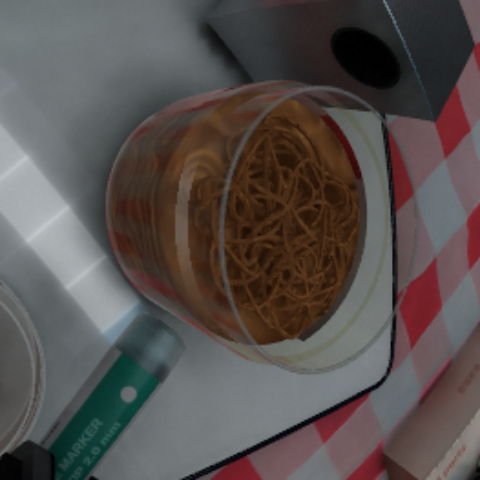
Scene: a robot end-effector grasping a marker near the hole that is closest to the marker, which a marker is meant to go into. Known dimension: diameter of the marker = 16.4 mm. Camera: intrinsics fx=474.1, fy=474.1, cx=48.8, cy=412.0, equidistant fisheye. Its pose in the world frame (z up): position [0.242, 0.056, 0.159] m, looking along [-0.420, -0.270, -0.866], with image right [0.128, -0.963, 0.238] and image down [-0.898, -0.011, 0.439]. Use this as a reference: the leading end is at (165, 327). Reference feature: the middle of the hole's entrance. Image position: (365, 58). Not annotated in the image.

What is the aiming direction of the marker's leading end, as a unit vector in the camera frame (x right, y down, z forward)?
[0.60, -0.79, -0.15]

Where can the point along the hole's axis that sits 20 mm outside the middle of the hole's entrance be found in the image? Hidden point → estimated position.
(337, 97)

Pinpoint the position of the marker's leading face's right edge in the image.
(188, 346)

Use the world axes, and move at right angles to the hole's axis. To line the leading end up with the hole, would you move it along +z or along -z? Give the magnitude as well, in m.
+z, 0.0083 m

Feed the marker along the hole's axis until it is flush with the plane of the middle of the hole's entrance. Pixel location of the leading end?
(353, 74)

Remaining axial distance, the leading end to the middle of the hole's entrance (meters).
0.1005 m

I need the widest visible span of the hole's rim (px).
72 px

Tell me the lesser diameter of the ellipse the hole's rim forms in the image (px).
42 px

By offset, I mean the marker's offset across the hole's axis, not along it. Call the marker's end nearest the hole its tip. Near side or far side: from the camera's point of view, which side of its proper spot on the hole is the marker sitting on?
Far side

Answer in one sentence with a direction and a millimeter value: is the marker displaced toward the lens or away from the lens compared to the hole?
It is displaced 9.8 mm away from the lens.

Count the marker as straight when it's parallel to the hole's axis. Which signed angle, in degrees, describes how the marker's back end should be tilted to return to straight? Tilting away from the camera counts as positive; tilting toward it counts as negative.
+4°

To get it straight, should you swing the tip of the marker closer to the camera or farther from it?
closer

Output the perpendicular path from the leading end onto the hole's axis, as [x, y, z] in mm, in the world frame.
[2.5, 4.4, 8.3]

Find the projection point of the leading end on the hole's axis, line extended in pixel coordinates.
(167, 325)

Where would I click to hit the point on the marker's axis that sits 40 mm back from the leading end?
(70, 451)

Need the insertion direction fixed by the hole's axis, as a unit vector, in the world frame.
[0.86, -0.50, 0.00]
